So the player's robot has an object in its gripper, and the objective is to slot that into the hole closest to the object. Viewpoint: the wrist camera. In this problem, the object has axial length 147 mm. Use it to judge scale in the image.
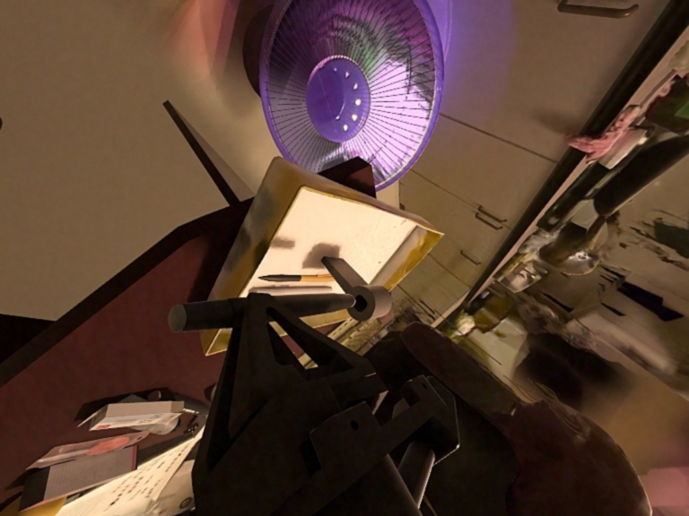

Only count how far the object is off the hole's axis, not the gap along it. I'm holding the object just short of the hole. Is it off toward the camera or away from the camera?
It's off toward the camera.

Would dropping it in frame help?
Yes

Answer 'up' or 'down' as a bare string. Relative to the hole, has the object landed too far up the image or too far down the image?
up

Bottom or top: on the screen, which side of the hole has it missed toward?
top
